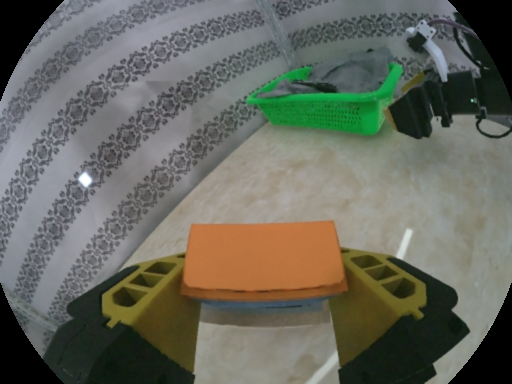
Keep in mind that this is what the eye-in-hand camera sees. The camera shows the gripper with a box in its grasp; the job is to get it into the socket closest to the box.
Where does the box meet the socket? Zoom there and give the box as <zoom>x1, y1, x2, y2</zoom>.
<zoom>160, 160, 370, 370</zoom>
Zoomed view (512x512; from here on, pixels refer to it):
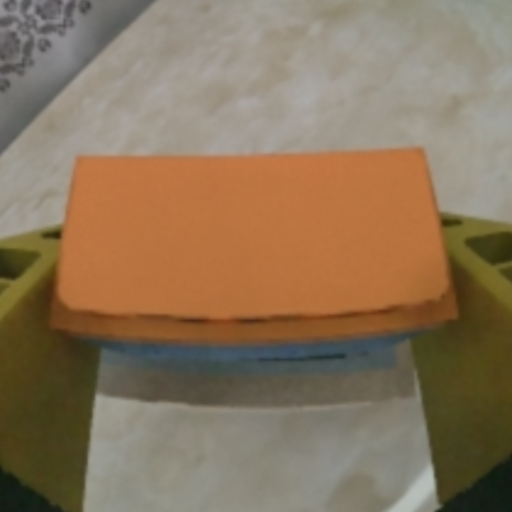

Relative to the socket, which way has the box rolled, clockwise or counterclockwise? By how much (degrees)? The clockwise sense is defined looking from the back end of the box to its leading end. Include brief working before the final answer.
Across its leading end, its midline runs from (128, 296) to (375, 290)
Matched to the socket, that would run from (129, 292) to (376, 294)
So it's rolled about 2° counterclockwise
Answer: counterclockwise, 2°

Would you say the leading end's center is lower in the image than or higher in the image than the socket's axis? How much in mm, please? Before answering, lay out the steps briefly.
Leading end at (252, 298), socket at (240, 295)
Gap along the axis ≈ 7.9 mm
Pushed straight in, it lands at (252, 304)
Its miss has a component of 8.5 px down in the image
Scale that way ≈ 3.51 px/mm
Offset = 8.5 / 3.51 = 2.4 mm
Answer: lower, 2.4 mm

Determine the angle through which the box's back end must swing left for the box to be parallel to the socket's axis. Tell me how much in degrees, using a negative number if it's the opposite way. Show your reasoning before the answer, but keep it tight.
Leading end at (252, 298)
50 mm back along its center line: (252, 236)
If it were straight, that would be at (252, 239)
The difference has a component of 0.3 px right
At about 6.53 px/mm, that's 0.3 / 6.53 = 0.0 mm
Its back end leans asin(0.0 / 50) = 0° that way
Answer: 0

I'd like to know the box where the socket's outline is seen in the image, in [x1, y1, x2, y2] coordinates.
[111, 229, 368, 356]

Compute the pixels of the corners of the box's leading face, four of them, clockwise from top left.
(133, 240), (368, 234), (381, 349), (124, 355)

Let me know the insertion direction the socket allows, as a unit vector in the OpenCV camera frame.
[0.04, 0.62, 0.78]
